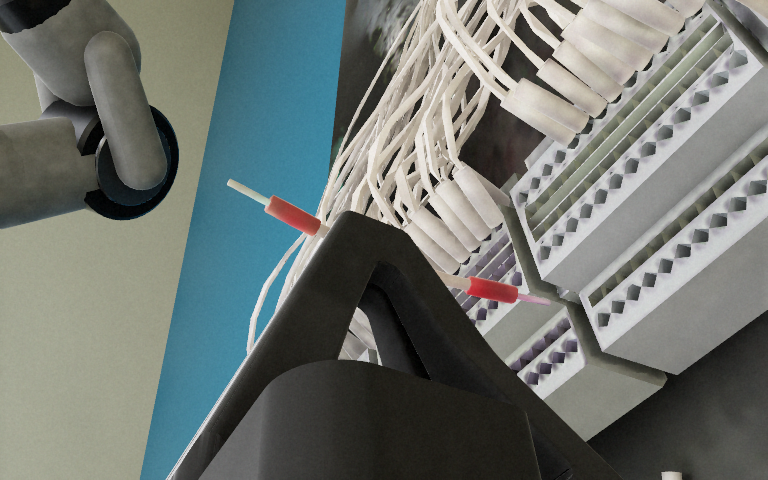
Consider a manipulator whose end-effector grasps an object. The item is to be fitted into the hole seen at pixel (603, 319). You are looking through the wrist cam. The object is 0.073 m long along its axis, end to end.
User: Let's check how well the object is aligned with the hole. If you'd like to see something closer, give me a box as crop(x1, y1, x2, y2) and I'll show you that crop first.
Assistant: crop(410, 110, 730, 430)
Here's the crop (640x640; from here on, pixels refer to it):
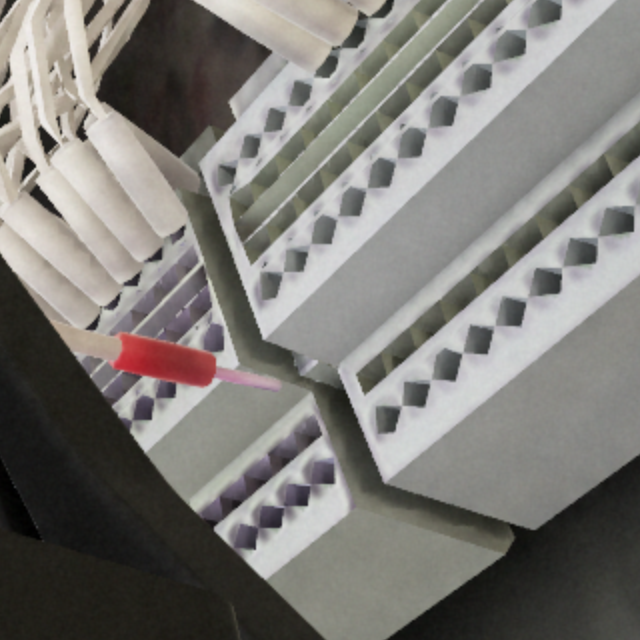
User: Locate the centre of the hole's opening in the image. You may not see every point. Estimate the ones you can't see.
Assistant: [386, 419]
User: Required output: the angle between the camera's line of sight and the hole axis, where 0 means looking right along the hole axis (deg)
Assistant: 46.3°
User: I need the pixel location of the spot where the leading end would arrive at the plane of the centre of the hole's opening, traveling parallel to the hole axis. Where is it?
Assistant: [425, 437]
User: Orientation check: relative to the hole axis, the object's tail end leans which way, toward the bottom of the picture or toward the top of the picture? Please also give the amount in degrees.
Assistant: Up, 1.2°
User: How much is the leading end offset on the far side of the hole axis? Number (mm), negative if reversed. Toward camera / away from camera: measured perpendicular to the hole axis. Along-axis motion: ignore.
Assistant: -6.6
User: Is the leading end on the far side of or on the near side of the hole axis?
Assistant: Near side
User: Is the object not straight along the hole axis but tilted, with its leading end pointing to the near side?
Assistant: Yes
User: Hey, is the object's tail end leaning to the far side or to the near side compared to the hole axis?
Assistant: Far side
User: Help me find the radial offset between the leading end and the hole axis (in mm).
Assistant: 6.6 mm
